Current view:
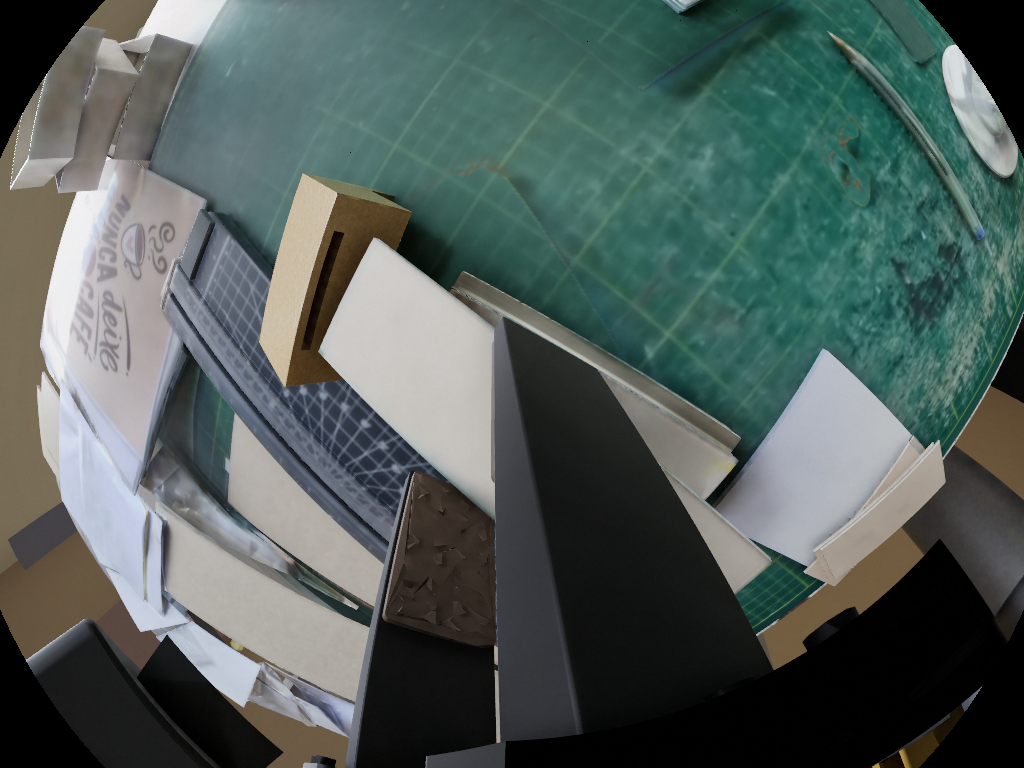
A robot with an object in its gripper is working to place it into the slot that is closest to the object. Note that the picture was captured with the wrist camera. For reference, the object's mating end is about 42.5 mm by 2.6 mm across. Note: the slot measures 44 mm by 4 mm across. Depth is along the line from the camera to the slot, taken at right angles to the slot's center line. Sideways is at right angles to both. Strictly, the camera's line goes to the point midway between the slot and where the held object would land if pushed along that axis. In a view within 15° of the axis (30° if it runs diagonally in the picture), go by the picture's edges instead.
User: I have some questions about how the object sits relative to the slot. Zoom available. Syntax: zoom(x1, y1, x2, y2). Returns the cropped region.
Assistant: zoom(290, 190, 600, 500)
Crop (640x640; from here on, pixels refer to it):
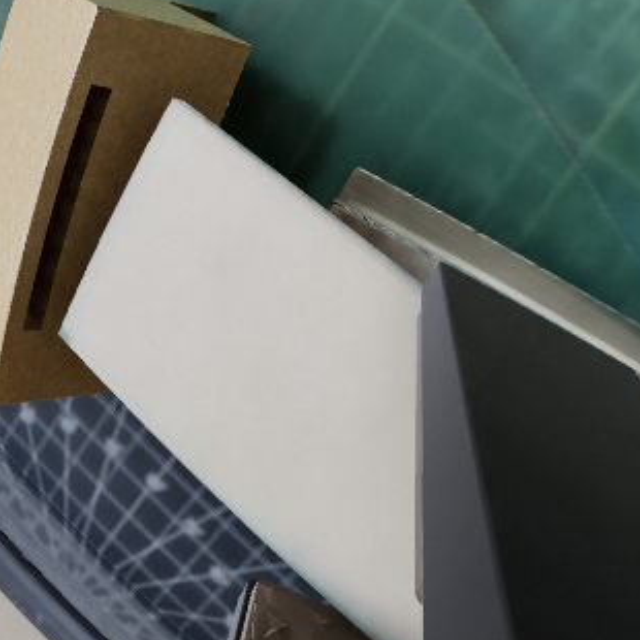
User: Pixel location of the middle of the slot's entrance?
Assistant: (61, 214)
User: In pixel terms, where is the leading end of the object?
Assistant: (111, 220)
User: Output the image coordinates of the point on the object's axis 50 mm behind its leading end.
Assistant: (345, 428)
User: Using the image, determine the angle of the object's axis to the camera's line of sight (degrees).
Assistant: 51°
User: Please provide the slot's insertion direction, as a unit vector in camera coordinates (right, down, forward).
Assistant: [-0.71, -0.58, 0.40]
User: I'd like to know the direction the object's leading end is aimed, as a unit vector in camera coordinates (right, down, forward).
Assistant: [-0.76, -0.62, 0.20]
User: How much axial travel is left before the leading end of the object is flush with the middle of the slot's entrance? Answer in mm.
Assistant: 11.2 mm
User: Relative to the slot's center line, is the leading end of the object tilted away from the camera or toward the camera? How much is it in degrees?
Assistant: Toward, 12°
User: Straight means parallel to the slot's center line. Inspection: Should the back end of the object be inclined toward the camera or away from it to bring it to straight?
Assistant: The back end should be inclined 12° toward the camera.
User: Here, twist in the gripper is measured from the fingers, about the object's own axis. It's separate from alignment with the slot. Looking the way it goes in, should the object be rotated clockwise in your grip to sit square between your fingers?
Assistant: No
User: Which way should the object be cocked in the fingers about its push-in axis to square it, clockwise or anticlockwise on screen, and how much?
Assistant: anticlockwise, 4°
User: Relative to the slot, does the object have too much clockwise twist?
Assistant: Yes.
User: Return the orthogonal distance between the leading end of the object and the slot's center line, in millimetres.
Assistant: 5.2 mm
